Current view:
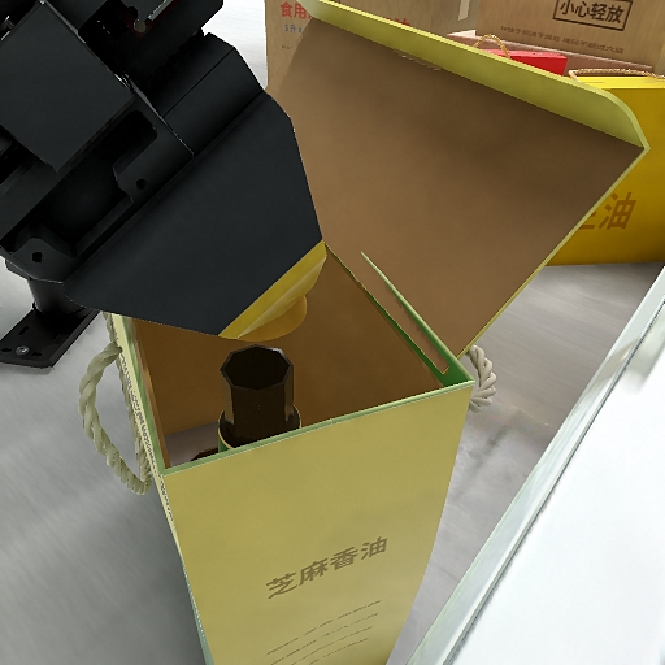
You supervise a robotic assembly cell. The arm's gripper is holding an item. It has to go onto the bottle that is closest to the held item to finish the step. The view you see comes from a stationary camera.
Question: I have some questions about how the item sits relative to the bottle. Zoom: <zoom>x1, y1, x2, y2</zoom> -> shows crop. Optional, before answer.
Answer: <zoom>170, 250, 340, 420</zoom>
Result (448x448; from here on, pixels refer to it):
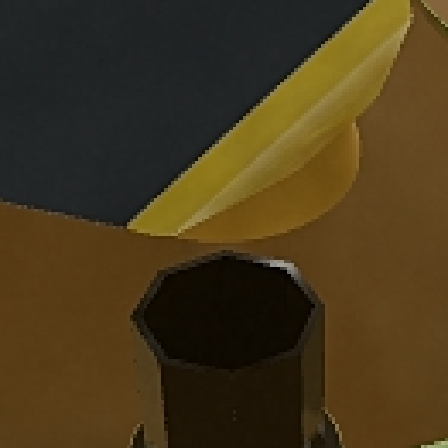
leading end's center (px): (236, 164)
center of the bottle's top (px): (228, 310)
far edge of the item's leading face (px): (232, 96)
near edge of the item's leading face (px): (240, 242)
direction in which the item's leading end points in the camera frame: [0.01, 0.78, 0.62]
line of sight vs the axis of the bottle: 48°
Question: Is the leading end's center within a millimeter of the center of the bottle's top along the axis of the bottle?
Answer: no
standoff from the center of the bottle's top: 26 mm
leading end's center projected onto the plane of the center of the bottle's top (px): (242, 307)
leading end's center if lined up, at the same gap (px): (221, 166)
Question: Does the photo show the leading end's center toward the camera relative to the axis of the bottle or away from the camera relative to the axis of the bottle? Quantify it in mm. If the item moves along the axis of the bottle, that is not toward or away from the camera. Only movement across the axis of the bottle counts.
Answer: 0 mm
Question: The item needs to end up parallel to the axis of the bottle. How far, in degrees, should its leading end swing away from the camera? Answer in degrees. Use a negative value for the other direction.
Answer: 0
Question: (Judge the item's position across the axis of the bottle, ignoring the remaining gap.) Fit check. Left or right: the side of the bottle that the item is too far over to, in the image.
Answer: Right
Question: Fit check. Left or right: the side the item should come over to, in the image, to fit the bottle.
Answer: Left
